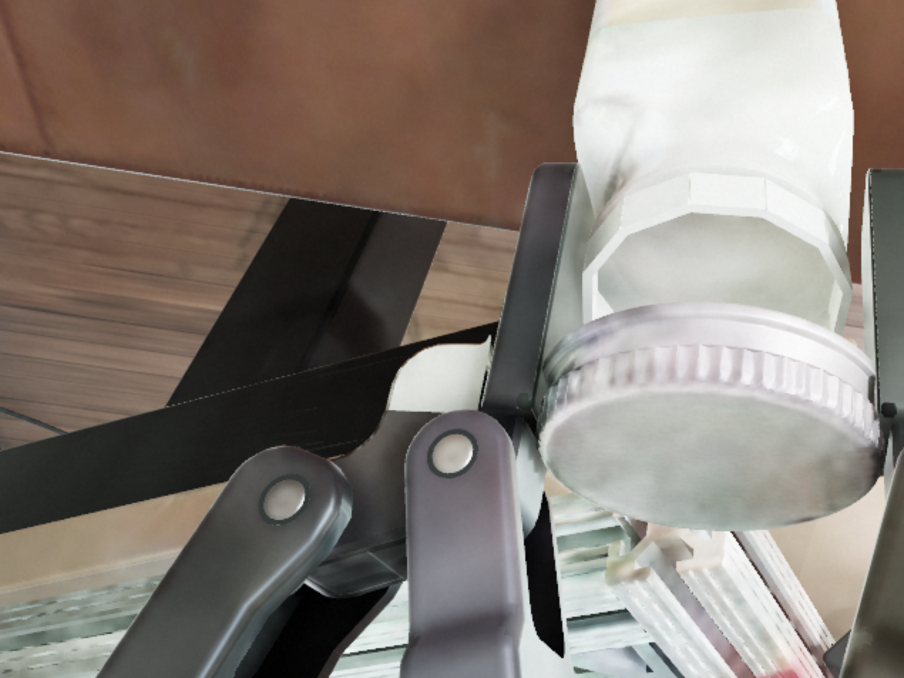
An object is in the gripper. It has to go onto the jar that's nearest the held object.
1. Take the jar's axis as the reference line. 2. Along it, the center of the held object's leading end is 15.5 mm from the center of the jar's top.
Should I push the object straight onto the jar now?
No. Tilt the object's rear end 11° toward the viewer, pivoting on its leading end. Then push it straight on.

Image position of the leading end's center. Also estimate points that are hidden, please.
(712,395)

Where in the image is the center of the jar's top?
(715,308)

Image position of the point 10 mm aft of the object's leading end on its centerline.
(708,467)

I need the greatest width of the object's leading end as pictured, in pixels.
345 px

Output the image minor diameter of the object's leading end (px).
168 px

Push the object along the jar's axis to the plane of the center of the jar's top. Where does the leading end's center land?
(714,309)

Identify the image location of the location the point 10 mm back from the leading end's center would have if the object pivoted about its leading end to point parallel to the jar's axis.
(711,459)
